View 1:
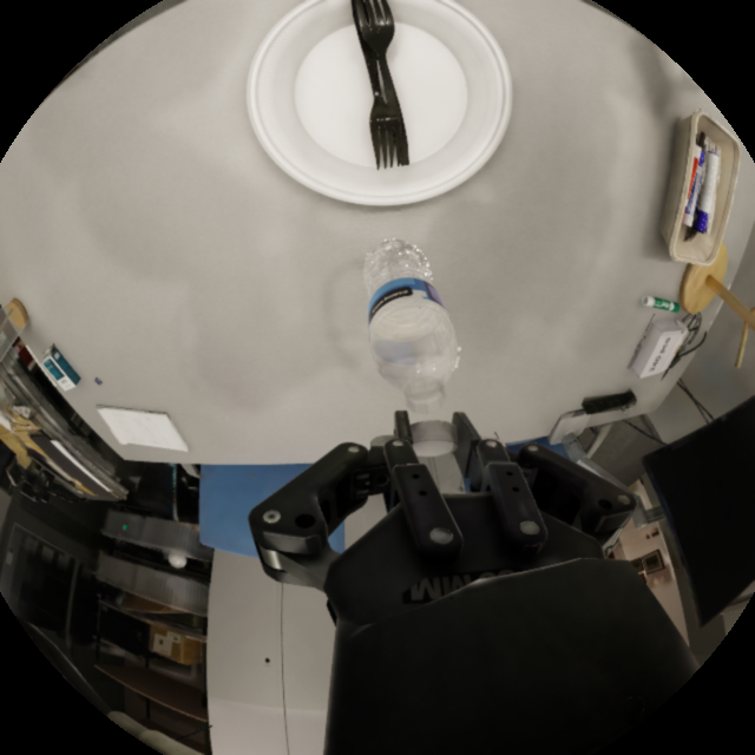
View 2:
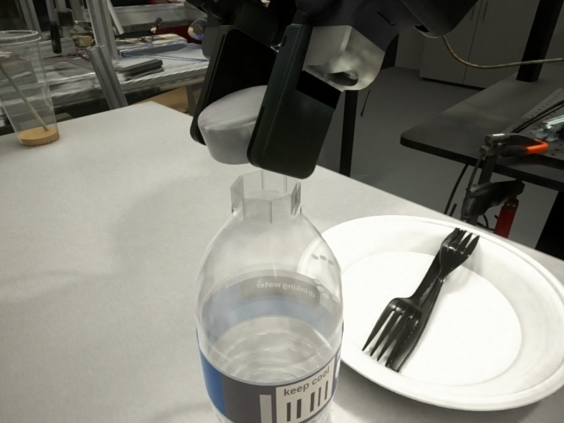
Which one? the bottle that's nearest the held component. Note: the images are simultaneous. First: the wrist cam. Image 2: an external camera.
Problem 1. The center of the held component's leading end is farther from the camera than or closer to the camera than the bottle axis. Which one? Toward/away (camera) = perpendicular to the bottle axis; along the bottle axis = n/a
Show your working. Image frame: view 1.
View 1: leading end at (430, 429), bottle at (426, 402)
View 2: leading end at (255, 140), bottle at (265, 184)
Let g be the gap along the axis, d the offset away from view 1's camera, and s the offset to the right in view 1
s ≈ -1.3 mm
In view 1 it looks 15.4 mm out along the axis: 0.78 g + 0.62 d = 15.4
In view 2 it looks 14.2 mm out along the axis: 0.88 g - 0.38 d - 0.28 s = 14.2
Solving: g = 17.1 mm, d = 3.3 mm
Answer: Farther
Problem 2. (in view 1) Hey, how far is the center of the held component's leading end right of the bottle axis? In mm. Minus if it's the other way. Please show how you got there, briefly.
Leading end at (430, 429), bottle at (426, 402)
Gap along the axis ≈ 17.0 mm
Pushed straight on, it lands at (425, 406)
Its miss has a component of 2.1 px left
Scale that way ≈ 1.69 px/mm
Offset = 2.1 / 1.69 = 1.2 mm
Answer: -1.2
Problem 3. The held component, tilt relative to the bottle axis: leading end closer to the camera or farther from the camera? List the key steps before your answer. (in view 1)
Leading end at (430, 429)
10 mm back along its center line: (431, 446)
If it were straight, that would be at (433, 444)
The difference has a component of 1.9 px farther from the camera
At about 0.92 px/mm, that's 1.9 / 0.92 = 2.1 mm
Its tail end leans asin(2.1 / 10) = 12° that way, so its leading end points closer to the camera
Answer: Closer
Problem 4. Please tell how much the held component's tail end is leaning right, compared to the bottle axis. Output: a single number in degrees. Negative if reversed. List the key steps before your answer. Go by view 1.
Leading end at (430, 429)
10 mm back along its center line: (431, 446)
If it were straight, that would be at (433, 444)
The difference has a component of 2.6 px left
At about 1.84 px/mm, that's 2.6 / 1.84 = 1.4 mm
Its tail end leans asin(1.4 / 10) = 8° that way, so its leading end points right
Answer: -8
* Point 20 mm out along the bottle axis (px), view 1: (432, 430)
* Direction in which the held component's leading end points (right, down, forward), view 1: [0.03, -0.86, 0.51]
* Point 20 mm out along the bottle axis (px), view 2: (264, 128)
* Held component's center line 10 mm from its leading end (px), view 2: (245, 111)
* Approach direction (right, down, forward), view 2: [0.01, 0.85, 0.53]
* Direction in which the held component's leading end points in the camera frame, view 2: [0.24, 0.77, 0.59]
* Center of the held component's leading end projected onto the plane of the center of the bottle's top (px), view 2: (257, 187)
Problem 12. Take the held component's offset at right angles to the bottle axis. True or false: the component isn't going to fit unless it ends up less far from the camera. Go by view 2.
False
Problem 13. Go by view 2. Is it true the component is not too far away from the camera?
Yes
